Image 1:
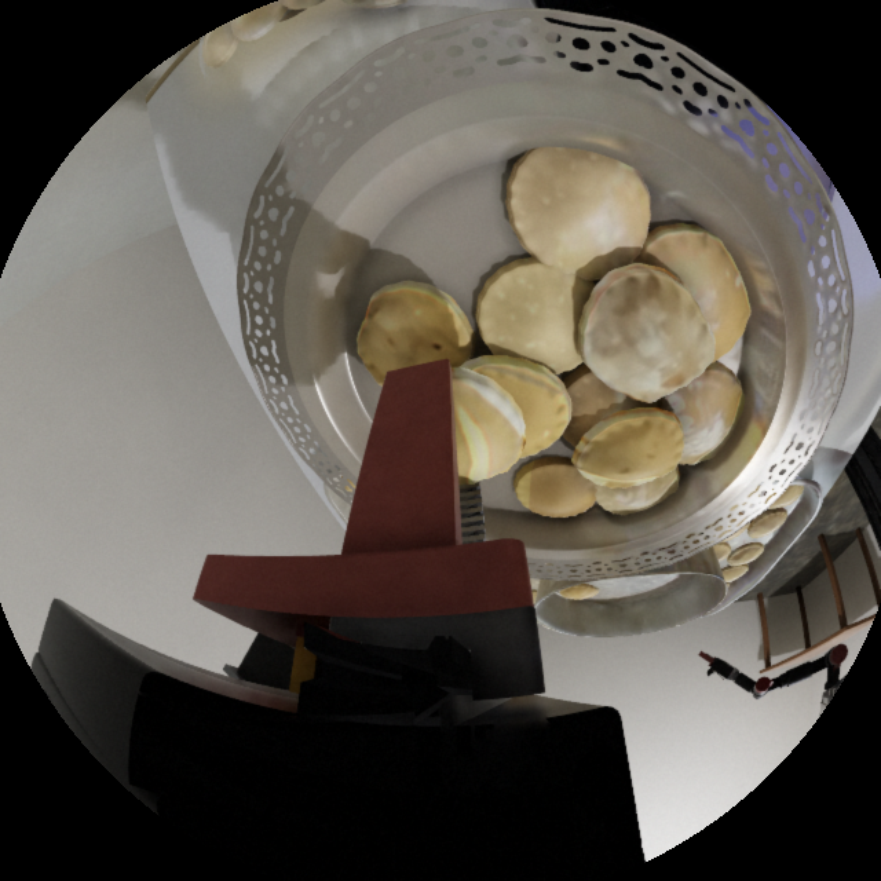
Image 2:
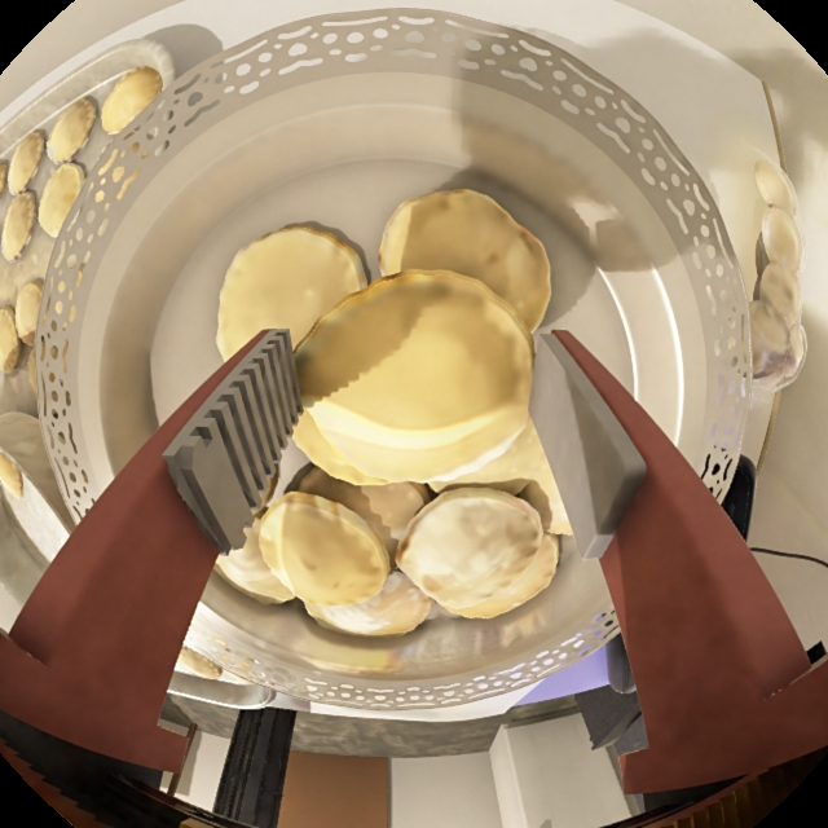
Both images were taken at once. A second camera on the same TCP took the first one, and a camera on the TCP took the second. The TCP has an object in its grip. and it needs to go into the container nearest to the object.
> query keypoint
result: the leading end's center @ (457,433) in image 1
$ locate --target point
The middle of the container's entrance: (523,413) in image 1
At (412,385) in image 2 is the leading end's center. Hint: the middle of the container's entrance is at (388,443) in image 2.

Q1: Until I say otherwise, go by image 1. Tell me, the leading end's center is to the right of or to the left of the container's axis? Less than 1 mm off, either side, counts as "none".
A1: left

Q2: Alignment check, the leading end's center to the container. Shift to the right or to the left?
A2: right

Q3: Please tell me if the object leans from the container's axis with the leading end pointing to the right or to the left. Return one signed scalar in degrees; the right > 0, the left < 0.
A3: -6

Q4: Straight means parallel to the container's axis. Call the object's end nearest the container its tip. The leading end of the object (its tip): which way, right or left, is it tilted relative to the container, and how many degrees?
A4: Left, 6°

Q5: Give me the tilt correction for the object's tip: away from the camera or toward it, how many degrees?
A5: Away from the camera, 2°

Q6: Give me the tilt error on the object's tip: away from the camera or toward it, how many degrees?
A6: Toward the camera, 2°
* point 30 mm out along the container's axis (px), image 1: (516,468)
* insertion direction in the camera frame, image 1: [0.27, -0.67, 0.69]
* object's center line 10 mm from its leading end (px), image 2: (411,401)
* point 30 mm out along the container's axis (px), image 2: (385,496)
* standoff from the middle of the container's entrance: 20 mm
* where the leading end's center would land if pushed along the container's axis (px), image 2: (410,368)
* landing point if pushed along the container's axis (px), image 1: (468,400)

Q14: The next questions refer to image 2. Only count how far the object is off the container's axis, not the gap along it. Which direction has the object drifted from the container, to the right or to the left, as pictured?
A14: It has drifted to the right.
